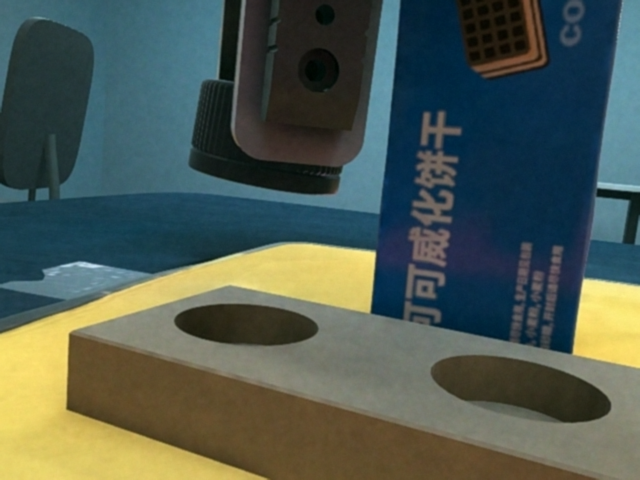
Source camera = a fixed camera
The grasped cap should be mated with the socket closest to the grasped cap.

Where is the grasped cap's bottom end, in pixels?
(263, 179)

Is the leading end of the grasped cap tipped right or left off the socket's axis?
Left

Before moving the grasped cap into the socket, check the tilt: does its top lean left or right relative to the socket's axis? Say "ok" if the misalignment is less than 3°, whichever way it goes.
Right

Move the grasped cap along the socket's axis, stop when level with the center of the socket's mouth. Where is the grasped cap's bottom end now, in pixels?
(251, 338)

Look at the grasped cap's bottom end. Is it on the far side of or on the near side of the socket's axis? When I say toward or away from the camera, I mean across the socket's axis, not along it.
Near side

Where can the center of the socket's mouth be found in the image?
(247, 322)

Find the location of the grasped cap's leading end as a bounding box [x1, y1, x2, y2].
[187, 163, 336, 196]

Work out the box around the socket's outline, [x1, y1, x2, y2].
[174, 303, 318, 345]

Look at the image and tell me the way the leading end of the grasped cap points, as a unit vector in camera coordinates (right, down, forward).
[-0.20, 0.96, 0.19]

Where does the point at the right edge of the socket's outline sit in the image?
(318, 327)

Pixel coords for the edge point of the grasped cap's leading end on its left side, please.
(188, 165)

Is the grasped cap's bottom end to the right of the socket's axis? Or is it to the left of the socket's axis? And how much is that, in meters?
Right, 0.0011 m

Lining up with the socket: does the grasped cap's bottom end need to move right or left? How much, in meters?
Left, 0.0011 m

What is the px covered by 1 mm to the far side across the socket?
1.3

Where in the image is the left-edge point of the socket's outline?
(174, 318)

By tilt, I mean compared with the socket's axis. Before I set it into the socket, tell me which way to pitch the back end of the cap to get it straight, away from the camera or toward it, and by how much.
Away from the camera by 3°

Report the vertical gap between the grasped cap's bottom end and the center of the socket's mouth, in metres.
0.0331 m
